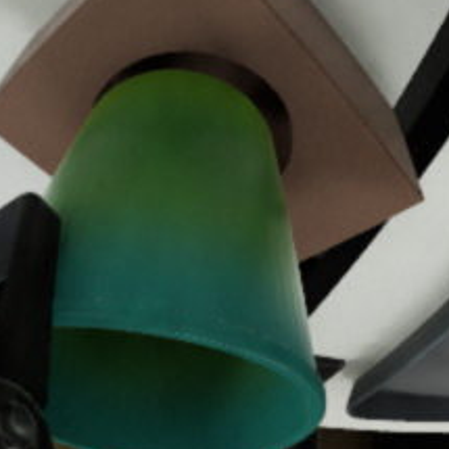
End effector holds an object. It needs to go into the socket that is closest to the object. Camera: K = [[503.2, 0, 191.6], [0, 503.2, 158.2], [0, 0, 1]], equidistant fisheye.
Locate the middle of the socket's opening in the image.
(189, 142)
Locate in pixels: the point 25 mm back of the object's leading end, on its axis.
(168, 212)
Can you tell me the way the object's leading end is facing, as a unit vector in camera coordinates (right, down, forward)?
[0.08, -0.64, 0.77]
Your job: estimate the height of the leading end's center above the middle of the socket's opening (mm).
3.2
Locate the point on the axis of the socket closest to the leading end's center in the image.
(188, 149)
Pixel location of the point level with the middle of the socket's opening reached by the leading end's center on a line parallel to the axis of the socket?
(179, 140)
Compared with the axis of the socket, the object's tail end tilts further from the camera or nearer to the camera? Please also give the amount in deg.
1 deg nearer
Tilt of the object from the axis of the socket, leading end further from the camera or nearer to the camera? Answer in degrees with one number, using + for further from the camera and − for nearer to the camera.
+1
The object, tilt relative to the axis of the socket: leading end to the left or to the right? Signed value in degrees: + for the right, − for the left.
0
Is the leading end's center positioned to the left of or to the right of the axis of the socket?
left
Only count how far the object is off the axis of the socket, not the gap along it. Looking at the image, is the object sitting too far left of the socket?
Yes
